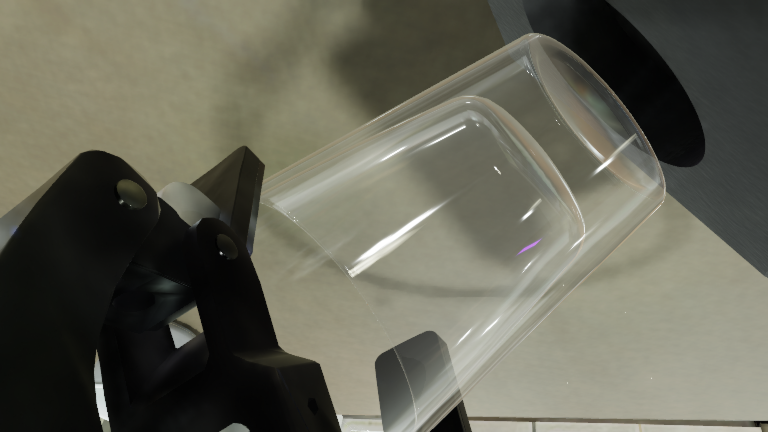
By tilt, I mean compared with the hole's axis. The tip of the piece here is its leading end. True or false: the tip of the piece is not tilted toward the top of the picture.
True
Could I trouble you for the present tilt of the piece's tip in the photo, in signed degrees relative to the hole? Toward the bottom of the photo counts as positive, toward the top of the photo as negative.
+4°
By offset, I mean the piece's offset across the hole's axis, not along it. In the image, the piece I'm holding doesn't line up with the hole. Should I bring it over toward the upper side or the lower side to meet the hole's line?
upper
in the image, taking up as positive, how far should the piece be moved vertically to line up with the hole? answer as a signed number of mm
+6.3 mm
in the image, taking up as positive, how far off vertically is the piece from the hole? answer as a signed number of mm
-6.3 mm
